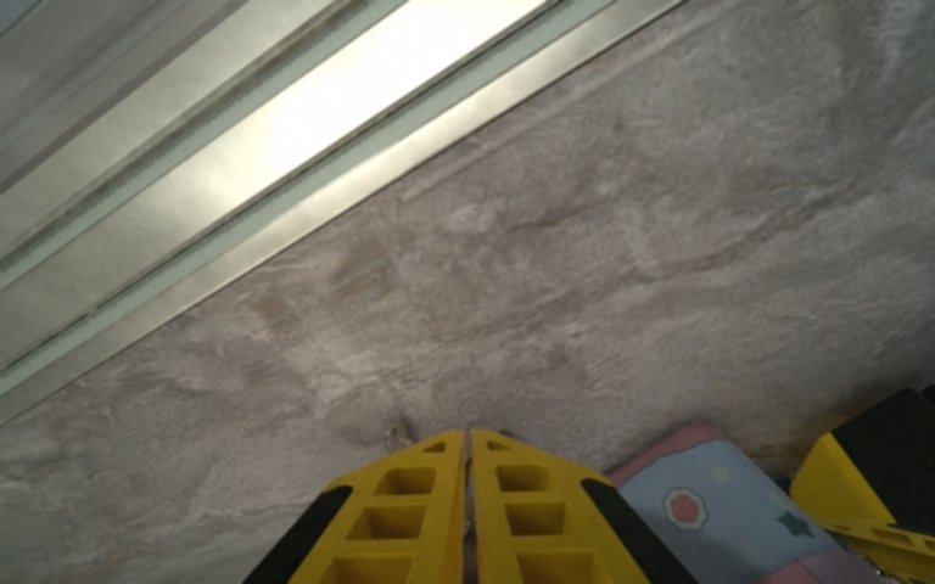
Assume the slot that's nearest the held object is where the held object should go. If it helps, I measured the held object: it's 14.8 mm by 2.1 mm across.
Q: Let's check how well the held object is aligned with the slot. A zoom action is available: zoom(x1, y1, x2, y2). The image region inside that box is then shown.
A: zoom(360, 394, 550, 584)
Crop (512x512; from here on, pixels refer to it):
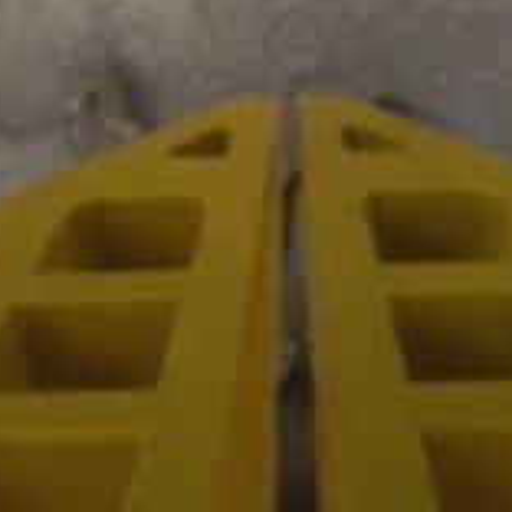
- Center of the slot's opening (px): (273, 381)
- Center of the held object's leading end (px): (280, 371)
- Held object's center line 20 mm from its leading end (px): (292, 250)
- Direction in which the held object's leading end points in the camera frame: [-0.07, 0.94, 0.33]
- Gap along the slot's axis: 2.9 mm
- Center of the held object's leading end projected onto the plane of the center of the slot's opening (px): (278, 387)
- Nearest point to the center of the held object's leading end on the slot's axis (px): (275, 365)

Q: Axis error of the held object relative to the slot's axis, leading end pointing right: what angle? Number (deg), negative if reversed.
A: +1

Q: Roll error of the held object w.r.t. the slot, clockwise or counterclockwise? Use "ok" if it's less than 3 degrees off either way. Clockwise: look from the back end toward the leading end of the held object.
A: Clockwise

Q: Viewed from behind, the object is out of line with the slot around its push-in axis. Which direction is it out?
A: Clockwise

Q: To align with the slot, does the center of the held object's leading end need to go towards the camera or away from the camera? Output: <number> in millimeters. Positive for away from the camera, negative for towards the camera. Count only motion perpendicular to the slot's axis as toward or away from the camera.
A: +0.5

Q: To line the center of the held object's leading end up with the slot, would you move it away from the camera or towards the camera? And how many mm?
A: 0.5 mm away
